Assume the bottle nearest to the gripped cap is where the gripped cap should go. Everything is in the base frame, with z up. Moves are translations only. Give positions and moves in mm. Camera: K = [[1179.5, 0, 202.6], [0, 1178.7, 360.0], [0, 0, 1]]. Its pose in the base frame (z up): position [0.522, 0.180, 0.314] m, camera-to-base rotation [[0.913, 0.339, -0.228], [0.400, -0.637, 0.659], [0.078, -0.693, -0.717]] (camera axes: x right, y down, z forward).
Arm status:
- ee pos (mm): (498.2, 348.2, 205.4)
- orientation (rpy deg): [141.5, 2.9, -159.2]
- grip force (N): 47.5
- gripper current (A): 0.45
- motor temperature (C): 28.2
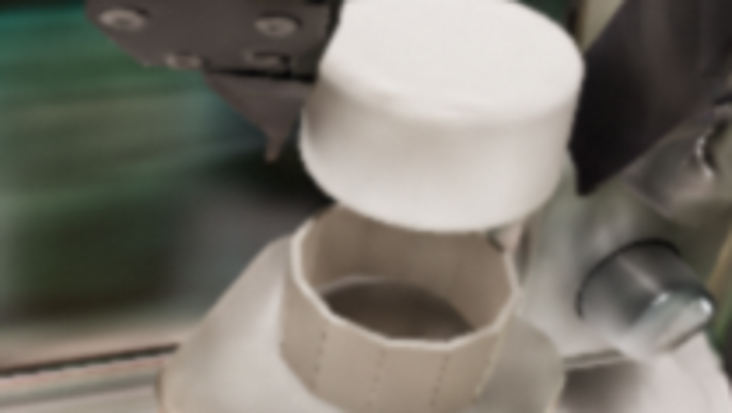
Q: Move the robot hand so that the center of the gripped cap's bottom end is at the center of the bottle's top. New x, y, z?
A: (501.4, 330.7, 196.7)
